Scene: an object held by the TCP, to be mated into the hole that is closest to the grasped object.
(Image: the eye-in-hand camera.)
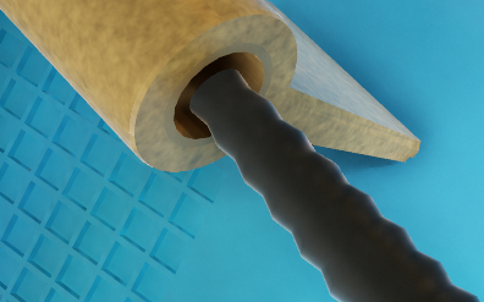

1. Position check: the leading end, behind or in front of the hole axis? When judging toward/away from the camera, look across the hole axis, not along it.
in front

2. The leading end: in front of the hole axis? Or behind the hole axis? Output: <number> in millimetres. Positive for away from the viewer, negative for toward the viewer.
-2.9

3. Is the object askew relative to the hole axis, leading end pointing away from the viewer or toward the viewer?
toward

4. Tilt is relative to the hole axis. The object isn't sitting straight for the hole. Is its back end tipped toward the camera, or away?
Away
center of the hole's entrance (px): [220, 96]
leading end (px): [215, 91]
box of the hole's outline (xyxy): [173, 51, 263, 139]
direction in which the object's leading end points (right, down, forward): [-0.67, -0.72, 0.19]
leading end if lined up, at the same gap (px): [226, 102]
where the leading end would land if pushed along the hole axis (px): [208, 85]
